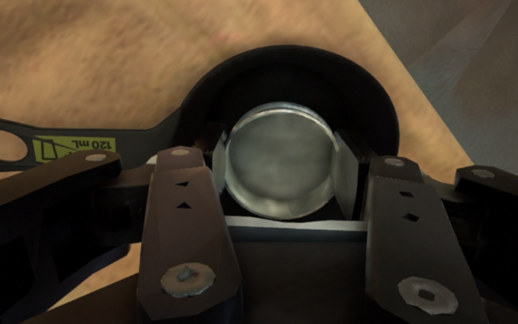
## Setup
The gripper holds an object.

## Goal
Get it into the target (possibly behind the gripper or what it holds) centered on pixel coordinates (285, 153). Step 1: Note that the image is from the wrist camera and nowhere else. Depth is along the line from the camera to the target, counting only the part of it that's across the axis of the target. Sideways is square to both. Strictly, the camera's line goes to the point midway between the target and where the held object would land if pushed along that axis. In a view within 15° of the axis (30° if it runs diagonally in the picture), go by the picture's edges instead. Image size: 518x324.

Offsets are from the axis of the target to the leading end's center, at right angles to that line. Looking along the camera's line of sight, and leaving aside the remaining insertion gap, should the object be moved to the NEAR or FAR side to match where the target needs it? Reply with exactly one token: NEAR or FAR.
FAR
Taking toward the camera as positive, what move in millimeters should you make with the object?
-2 mm
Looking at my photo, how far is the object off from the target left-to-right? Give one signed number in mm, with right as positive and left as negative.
-2 mm
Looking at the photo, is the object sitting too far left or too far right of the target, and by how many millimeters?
Too far left, 2 mm
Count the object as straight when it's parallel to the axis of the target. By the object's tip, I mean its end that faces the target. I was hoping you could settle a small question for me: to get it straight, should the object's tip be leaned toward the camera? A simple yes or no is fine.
No
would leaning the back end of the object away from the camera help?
no
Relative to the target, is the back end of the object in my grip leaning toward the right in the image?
No
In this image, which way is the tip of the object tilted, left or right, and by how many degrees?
Right, 10 degrees
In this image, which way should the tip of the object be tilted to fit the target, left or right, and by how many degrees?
Left, 10 degrees
